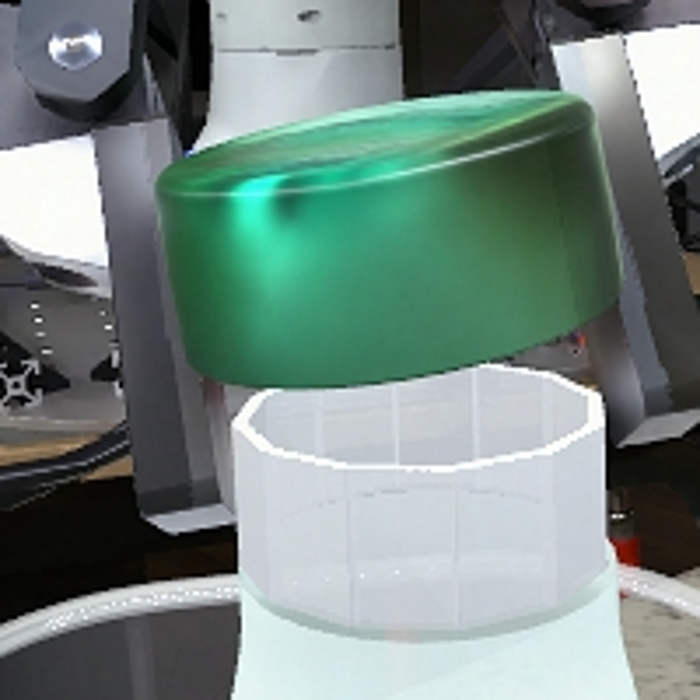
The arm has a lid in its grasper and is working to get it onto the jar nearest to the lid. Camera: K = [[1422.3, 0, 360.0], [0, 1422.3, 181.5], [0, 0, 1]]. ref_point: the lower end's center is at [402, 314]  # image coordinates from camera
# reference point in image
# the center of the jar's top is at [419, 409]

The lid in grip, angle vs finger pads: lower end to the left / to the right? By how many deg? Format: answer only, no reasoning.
right, 0.1°
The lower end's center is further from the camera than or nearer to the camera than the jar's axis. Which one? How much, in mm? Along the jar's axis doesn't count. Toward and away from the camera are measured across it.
nearer, 3.9 mm
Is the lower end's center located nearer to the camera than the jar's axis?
yes
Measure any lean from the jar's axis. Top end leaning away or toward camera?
toward
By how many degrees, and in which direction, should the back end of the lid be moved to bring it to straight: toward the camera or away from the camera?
1.9°, away from the camera
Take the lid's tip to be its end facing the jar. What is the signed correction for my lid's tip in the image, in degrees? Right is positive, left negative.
-7.6°
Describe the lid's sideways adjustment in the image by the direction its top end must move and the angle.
Right, 7.6°
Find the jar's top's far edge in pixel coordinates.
[417, 361]
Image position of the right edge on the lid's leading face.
[626, 277]
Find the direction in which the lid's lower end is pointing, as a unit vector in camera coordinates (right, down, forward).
[0.17, 0.97, 0.16]
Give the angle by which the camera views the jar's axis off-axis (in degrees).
73.2°
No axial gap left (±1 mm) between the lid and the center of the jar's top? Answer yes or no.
no
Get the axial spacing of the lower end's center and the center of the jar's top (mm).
10.4 mm
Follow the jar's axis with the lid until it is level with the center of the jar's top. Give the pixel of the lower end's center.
[406, 421]
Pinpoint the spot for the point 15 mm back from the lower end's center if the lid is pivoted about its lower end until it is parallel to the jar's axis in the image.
[396, 155]
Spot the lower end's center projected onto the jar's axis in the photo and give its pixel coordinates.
[415, 304]
